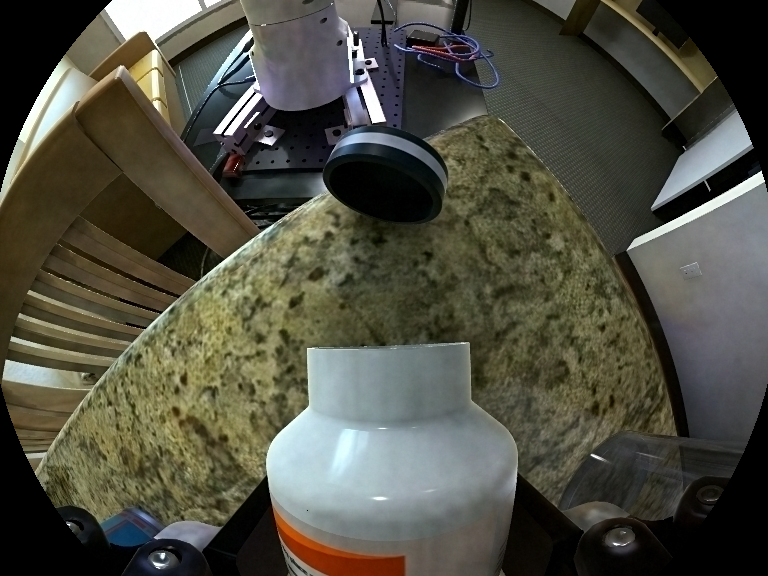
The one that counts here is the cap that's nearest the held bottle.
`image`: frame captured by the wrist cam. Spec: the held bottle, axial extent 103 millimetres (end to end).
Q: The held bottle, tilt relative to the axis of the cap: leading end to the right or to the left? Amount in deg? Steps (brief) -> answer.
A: Leading end at (388, 346)
50 mm back along its center line: (394, 547)
If it were straight, that would be at (326, 537)
The difference has a component of 66.6 px to the right
At about 4.21 px/mm, that's 66.6 / 4.21 = 15.8 mm
Its tail end leans asin(15.8 / 50) = 18° that way, so its leading end points to the left
Answer: left, 18°

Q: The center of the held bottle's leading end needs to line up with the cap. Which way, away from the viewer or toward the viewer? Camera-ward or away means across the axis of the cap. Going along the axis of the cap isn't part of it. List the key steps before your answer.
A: Leading end at (388, 346), cap at (380, 195)
Gap along the axis ≈ 43.5 mm
Pushed straight in, it lands at (439, 166)
Its miss has a component of 45.4 px toward the viewer
Scale that way ≈ 1.89 px/mm
Offset = 45.4 / 1.89 = 24.0 mm
Answer: away

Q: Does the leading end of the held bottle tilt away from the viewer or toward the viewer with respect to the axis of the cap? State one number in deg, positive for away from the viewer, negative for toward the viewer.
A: 2

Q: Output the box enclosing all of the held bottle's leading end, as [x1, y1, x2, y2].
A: [307, 342, 469, 349]

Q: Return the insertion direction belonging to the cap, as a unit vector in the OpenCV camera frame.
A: [0.29, -0.94, 0.18]

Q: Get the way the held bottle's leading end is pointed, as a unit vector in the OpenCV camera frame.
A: [-0.03, -0.98, 0.20]
